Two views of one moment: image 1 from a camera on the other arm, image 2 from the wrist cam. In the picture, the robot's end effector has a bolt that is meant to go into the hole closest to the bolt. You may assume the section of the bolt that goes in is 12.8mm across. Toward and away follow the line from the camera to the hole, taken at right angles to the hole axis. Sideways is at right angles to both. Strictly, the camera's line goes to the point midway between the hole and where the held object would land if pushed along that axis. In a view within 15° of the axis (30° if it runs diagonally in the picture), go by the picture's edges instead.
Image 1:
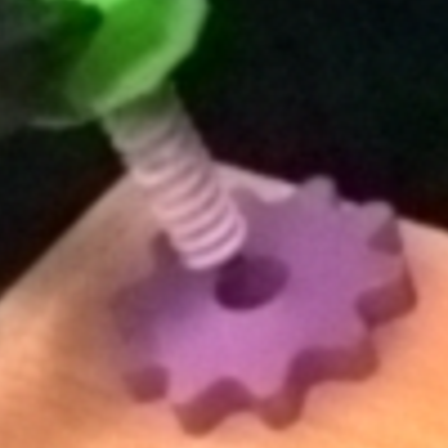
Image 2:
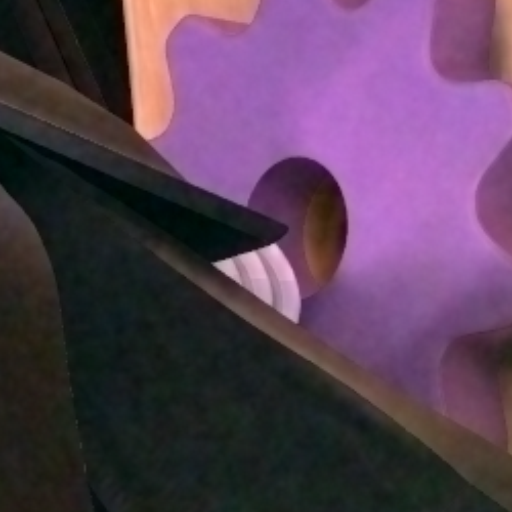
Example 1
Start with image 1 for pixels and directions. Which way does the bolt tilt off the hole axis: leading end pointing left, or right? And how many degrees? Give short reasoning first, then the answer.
Leading end at (214, 250)
30 mm back along its center line: (143, 125)
If it were straight, that would be at (159, 110)
The difference has a component of 19.7 px left
At about 6.4 px/mm, that's 19.7 / 6.4 = 3.1 mm
Its back end leans asin(3.1 / 30) = 6° that way, so its leading end points right
Answer: 6 degrees right

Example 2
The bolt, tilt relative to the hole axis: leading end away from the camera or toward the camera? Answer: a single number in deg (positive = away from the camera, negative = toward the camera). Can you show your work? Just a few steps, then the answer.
Leading end at (214, 250)
30 mm back along its center line: (143, 125)
If it were straight, that would be at (159, 110)
The difference has a component of 5.8 px toward the camera
At about 3.4 px/mm, that's 5.8 / 3.4 = 1.7 mm
Its back end leans asin(1.7 / 30) = 3° that way, so its leading end points away from the camera
Answer: 3

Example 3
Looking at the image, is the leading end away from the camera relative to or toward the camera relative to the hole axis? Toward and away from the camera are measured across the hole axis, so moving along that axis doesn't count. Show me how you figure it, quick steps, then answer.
Image 1: leading end at (214, 250), hole at (251, 282)
Image 2: leading end at (261, 296), hole at (293, 228)
Let g be the gap along the axis, d the offset away from image 1's camera, and s the offset to the right in image 1
s ≈ -3.8 mm
In image 1 it looks 7.5 mm out along the axis: 0.78 g + 0.63 d + 0.01 s = 7.5
In image 2 it looks 6.4 mm across the axis (down is positive): 0.94 d - 0.33 s = 6.4
Solving: g = 5.2 mm, d = 5.5 mm
Answer: away

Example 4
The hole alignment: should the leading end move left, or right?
right

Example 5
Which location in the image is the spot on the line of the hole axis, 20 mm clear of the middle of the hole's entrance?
(216, 192)

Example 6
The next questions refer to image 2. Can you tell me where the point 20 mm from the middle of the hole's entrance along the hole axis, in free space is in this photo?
(132, 214)

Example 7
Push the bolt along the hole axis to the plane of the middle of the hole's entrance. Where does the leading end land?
(301, 298)

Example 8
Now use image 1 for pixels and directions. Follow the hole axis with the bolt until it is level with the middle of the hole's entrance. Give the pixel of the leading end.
(223, 272)

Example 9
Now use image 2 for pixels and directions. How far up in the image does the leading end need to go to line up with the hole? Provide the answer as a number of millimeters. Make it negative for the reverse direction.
6.5

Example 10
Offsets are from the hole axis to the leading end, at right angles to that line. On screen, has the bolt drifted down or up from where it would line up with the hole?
Down
